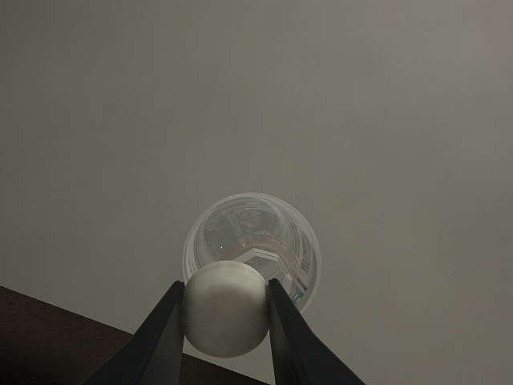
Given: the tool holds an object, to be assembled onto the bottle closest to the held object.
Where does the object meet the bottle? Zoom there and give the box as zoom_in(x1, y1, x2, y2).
zoom_in(130, 175, 340, 385)
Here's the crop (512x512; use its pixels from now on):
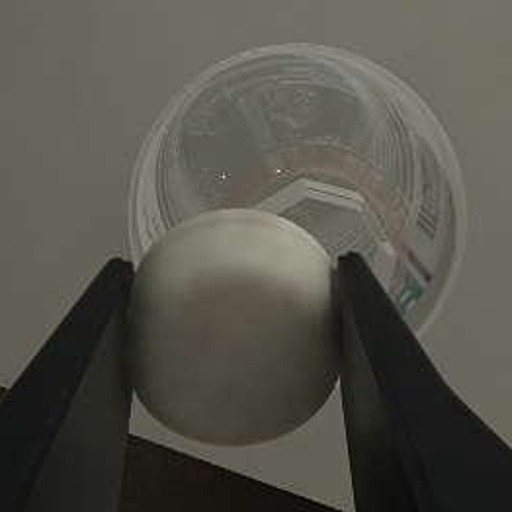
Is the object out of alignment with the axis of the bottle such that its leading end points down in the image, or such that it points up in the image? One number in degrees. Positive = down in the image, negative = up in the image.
-17
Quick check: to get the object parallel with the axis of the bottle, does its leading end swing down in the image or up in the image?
Down
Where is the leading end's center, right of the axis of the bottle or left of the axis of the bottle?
Left
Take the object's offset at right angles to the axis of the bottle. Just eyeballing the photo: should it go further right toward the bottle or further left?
It should go further right.
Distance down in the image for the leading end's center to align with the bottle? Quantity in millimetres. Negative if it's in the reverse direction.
-3.1
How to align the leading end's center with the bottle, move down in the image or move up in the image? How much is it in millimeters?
Up, 3.1 mm
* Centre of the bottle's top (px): [317, 268]
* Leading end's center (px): [236, 304]
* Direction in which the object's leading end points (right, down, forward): [-0.06, -0.28, 0.96]
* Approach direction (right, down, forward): [-0.07, 0.01, 1.00]
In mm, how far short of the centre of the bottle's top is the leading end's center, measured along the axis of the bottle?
Hard to tell from nearly end-on: probably 0 to 15 mm. A look from the side would help.
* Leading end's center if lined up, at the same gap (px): [321, 280]
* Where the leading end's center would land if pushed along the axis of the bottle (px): [236, 291]
